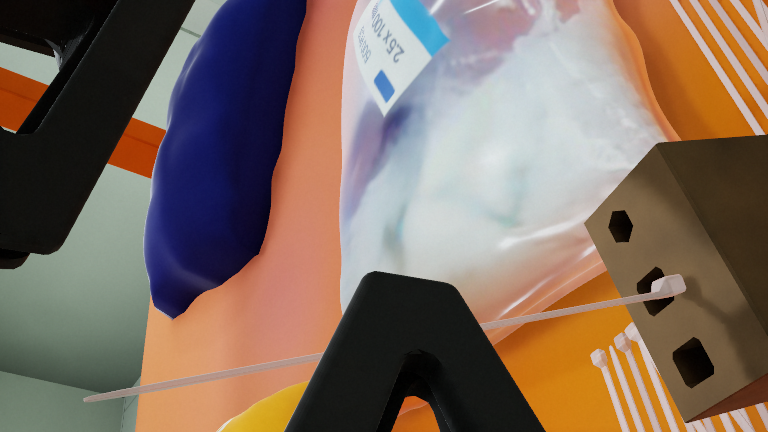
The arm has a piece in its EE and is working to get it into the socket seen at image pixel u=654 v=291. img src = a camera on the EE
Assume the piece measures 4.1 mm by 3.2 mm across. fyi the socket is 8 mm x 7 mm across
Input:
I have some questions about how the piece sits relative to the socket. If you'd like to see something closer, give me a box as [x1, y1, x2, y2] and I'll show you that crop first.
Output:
[478, 90, 768, 380]
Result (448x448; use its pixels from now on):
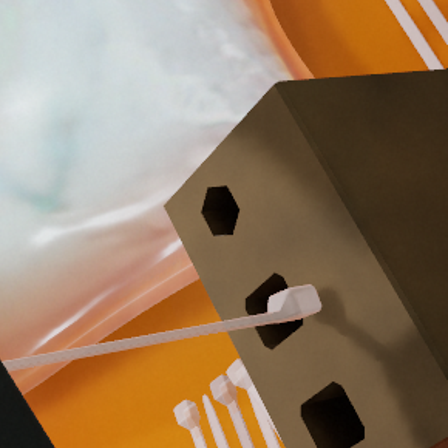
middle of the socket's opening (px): [273, 311]
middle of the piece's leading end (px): [309, 301]
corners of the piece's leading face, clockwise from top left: [292, 293], [316, 282], [326, 309], [301, 319]
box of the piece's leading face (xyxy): [292, 282, 326, 319]
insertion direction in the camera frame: [0.90, -0.09, 0.42]
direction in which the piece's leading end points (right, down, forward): [0.90, -0.10, 0.43]
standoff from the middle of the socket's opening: 0.0015 m
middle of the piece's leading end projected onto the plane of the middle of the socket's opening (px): [318, 299]
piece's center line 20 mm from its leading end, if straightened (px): [167, 325]
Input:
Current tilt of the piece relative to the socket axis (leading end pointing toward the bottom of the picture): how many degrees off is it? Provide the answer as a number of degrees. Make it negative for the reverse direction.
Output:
-0.3
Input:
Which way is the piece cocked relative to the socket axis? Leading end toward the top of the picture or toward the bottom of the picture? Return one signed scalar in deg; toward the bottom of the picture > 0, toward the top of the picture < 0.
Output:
-0.3
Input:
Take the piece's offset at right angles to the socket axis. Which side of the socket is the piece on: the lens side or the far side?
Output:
the lens side
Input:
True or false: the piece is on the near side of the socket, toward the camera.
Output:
True
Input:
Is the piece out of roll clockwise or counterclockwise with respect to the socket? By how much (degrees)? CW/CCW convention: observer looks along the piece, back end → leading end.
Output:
12.9° clockwise
